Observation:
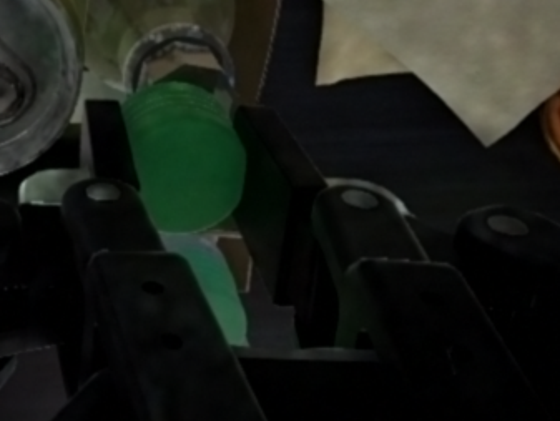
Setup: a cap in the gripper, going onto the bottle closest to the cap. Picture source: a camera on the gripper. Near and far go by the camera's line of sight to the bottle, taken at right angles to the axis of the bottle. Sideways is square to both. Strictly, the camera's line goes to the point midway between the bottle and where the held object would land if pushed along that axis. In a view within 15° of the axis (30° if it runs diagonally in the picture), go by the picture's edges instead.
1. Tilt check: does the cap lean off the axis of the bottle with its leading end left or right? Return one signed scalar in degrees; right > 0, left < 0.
-0.3
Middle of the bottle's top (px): (191, 107)
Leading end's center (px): (167, 137)
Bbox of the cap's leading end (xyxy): [105, 79, 228, 191]
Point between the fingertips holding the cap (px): (172, 145)
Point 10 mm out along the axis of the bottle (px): (200, 127)
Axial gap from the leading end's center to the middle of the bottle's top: 9.7 mm
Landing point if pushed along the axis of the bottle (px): (160, 118)
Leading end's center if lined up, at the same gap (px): (199, 126)
